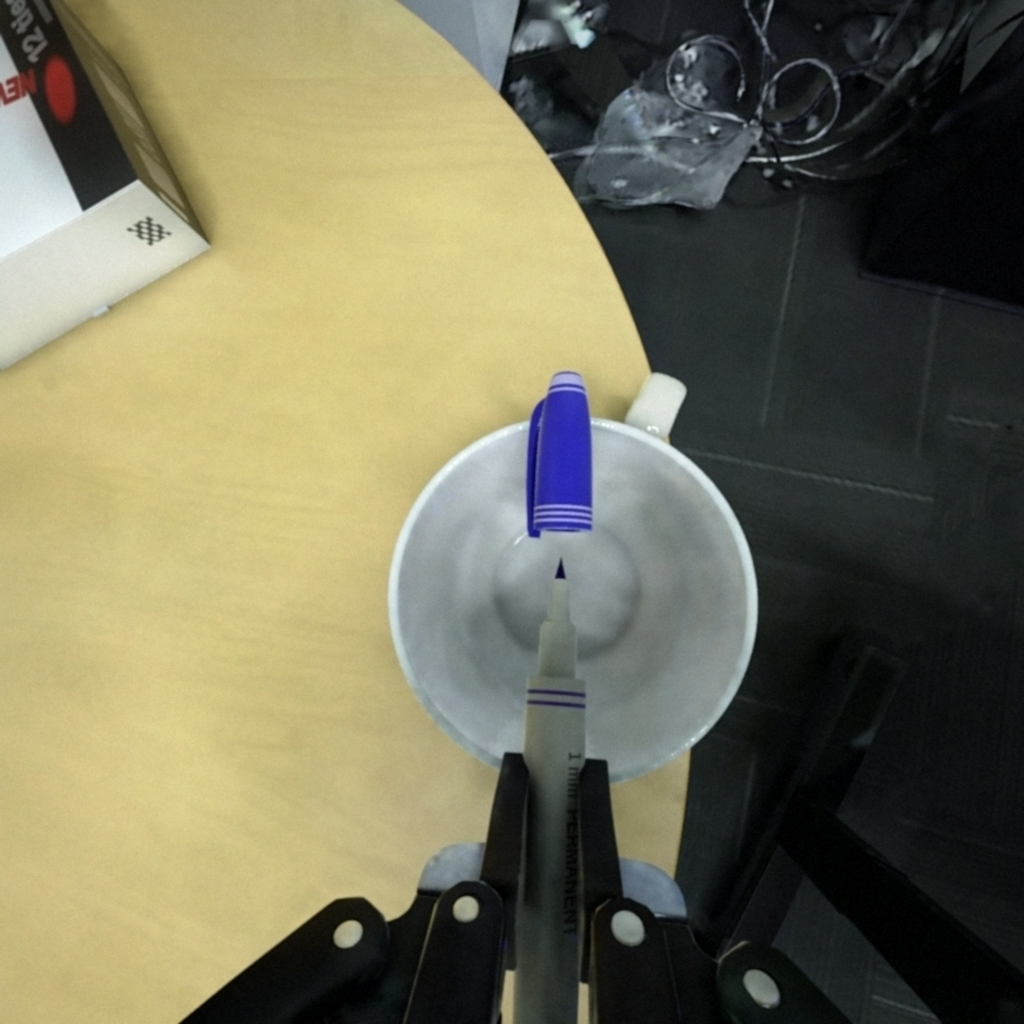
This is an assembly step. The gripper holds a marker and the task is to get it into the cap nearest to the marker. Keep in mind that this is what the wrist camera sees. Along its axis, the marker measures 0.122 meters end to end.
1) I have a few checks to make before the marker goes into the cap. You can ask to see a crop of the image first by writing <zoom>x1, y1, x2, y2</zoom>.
<zoom>500, 500, 680, 680</zoom>
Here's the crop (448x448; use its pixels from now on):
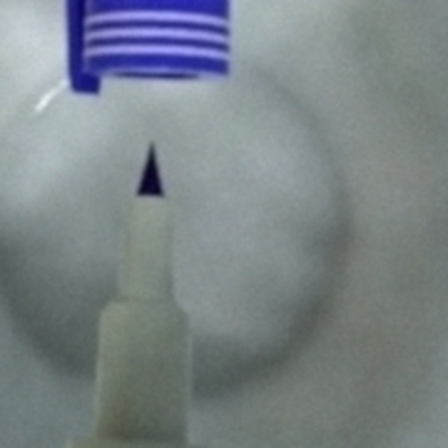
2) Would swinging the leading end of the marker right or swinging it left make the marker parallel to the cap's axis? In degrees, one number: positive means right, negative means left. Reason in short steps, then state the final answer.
Leading end at [152, 137]
30 mm back along its center line: [143, 398]
If it were straight, that would be at [145, 395]
The difference has a component of 2.2 px left
At about 8.91 px/mm, that's 2.2 / 8.91 = 0.2 mm
Its tail end leans asin(0.2 / 30) = 0° that way
Final answer: 0
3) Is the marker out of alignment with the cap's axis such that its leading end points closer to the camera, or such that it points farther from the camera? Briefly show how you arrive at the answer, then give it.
If it were straight, the marker would be seen about 88° from end-on
It's seen about 72° from end-on
Its tail end leans 88 - 72 = 16° closer to the camera, so its leading end points farther from the camera
Final answer: Farther
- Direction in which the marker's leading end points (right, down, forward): [0.07, -0.92, 0.38]
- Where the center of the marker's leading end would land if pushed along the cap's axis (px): [153, 70]
